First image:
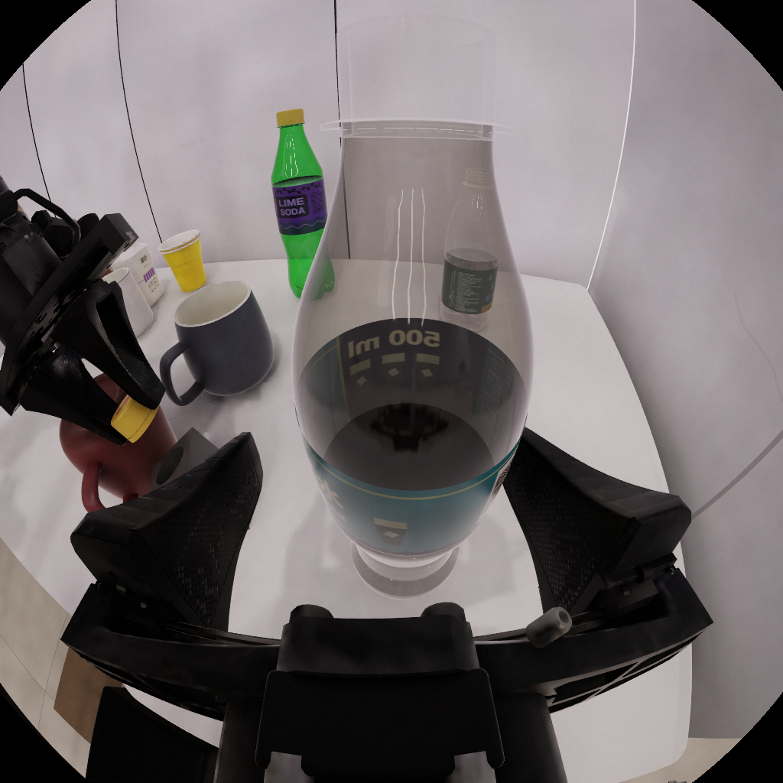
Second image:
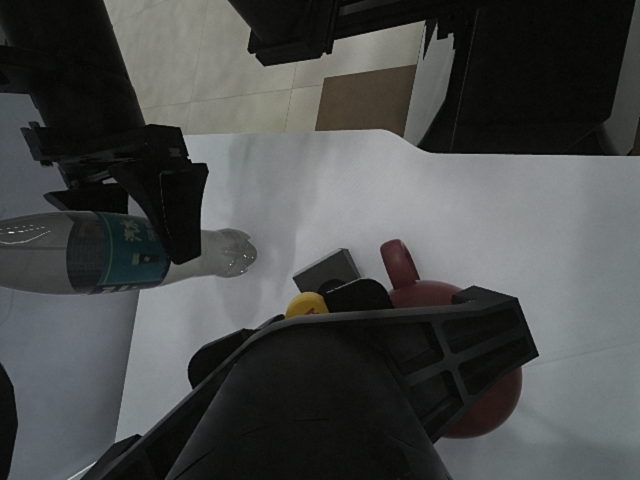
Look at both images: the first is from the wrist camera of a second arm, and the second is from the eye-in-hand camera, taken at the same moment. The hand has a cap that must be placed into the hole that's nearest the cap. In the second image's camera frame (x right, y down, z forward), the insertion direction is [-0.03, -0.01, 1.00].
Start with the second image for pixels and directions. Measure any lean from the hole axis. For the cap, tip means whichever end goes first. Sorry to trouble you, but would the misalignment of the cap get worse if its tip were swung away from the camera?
Yes

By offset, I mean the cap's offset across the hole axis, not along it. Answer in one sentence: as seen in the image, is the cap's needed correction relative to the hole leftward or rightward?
Its needed correction is rightward.

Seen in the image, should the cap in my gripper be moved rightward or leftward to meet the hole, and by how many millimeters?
Rightward, 22.0 mm

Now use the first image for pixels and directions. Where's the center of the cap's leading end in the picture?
[145, 421]

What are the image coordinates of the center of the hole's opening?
[169, 465]

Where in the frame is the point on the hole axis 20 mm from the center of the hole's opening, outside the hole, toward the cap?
[147, 447]

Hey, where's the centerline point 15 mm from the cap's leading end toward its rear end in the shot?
[126, 406]

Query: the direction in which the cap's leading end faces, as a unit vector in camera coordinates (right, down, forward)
[0.47, 0.62, 0.63]

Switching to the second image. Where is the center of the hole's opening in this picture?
[335, 297]

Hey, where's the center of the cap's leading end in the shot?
[308, 313]

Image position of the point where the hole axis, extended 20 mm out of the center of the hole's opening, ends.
[337, 304]

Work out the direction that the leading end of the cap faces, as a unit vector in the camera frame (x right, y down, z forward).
[-0.03, 0.03, 1.00]

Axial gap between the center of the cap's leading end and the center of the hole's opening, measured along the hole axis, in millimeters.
35.2 mm

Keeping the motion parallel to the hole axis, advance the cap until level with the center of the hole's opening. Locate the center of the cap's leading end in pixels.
[309, 300]

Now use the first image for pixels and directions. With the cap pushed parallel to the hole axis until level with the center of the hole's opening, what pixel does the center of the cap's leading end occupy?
[186, 455]
